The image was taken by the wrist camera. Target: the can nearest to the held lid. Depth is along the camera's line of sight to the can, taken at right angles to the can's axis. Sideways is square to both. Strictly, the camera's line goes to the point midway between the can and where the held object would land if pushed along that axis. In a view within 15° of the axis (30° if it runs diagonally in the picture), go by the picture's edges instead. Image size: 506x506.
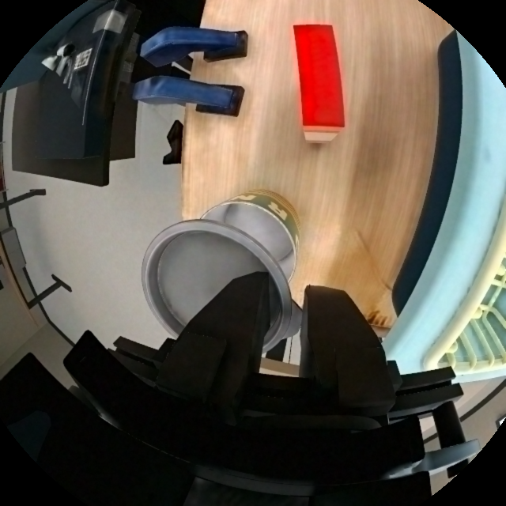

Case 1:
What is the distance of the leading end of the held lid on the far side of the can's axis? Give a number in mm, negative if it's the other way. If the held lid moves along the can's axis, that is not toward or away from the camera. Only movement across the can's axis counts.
0

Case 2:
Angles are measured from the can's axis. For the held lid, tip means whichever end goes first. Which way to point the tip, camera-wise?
Toward the camera.

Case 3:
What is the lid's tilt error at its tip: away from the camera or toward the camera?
The tip is off by 6° away from the camera.

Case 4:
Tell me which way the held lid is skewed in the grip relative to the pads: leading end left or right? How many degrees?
left, 1°
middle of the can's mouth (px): [240, 256]
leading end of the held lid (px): [214, 292]
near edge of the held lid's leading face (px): [251, 241]
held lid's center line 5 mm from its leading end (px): [210, 298]
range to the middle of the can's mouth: 12.0 cm
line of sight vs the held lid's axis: 39°
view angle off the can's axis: 32°
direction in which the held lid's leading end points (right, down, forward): [0.21, -0.35, 0.91]
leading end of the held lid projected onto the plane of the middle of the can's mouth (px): [240, 256]
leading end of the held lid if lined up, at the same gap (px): [214, 293]
